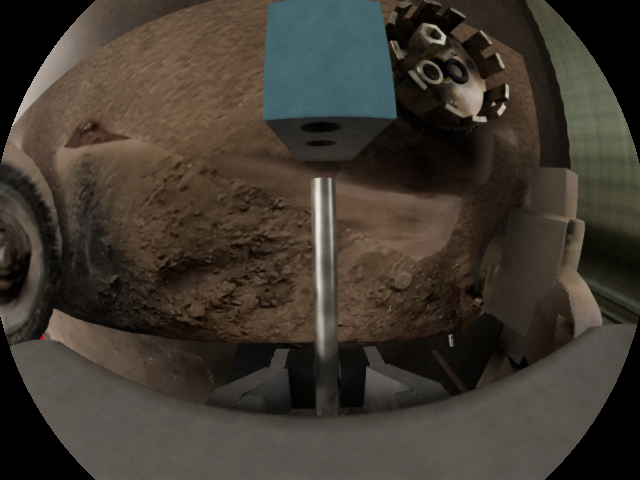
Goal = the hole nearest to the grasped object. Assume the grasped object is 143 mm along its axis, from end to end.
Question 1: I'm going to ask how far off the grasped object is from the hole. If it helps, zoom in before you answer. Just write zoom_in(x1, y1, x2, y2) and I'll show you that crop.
zoom_in(200, 90, 380, 270)
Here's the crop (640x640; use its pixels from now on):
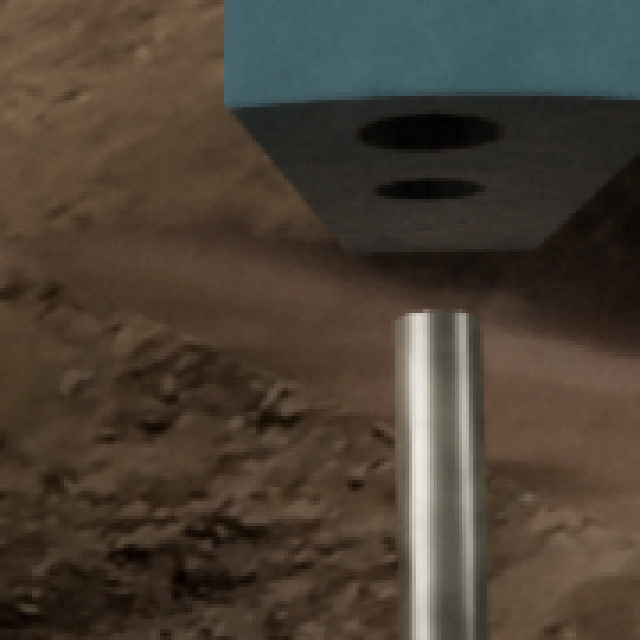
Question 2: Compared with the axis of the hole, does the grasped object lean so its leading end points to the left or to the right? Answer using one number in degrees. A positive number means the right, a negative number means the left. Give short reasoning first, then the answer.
Leading end at (437, 323)
20 mm back along its center line: (441, 523)
If it were straight, that would be at (442, 519)
The difference has a component of 0.8 px to the left
At about 9.98 px/mm, that's 0.8 / 9.98 = 0.1 mm
Its tail end leans asin(0.1 / 20) = 0° that way
Answer: 0
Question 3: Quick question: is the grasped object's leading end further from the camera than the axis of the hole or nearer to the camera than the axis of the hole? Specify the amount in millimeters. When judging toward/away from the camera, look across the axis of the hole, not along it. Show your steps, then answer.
Leading end at (437, 323), hole at (430, 133)
Gap along the axis ≈ 19.8 mm
Pushed straight in, it lands at (431, 132)
Its miss has a component of 0.9 px nearer to the camera
Scale that way ≈ 2.57 px/mm
Offset = 0.9 / 2.57 = 0.4 mm
Answer: nearer, 0.4 mm
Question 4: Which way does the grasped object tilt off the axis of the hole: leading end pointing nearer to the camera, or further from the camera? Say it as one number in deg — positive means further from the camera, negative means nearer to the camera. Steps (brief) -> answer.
If it were straight, the grasped object would be seen about 88° from end-on
It's seen about 74° from end-on
Its tail end leans 88 - 74 = 14° nearer to the camera, so its leading end points further from the camera
Answer: 14
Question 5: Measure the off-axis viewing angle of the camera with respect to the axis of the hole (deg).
74 deg
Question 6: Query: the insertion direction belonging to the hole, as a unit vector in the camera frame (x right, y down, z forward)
[-0.03, -0.97, -0.22]
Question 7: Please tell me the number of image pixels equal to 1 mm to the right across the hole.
9.9
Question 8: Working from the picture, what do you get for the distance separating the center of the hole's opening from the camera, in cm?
8.5 cm
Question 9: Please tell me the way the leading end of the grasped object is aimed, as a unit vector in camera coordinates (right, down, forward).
[-0.02, -1.00, 0.01]
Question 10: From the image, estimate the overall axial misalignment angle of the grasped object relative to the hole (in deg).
14 deg
